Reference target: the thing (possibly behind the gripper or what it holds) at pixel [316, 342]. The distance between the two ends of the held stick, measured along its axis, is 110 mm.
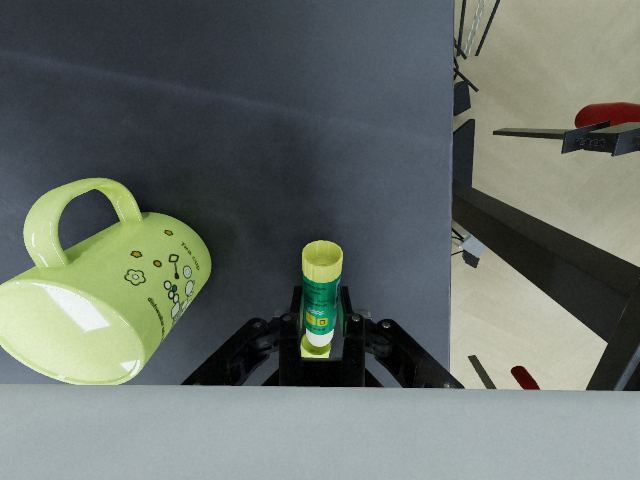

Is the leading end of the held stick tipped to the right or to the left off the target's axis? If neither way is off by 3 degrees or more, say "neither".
right
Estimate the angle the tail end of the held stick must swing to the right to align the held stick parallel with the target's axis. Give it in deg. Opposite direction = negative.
+5
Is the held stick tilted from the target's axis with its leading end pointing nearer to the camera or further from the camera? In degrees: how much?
further, 13 degrees
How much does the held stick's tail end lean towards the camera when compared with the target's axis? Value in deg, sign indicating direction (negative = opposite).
+13
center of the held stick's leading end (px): [319, 335]
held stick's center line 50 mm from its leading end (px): [320, 304]
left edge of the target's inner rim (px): [303, 339]
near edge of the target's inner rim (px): [314, 353]
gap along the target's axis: 8.5 mm
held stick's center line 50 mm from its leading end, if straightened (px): [327, 296]
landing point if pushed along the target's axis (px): [318, 341]
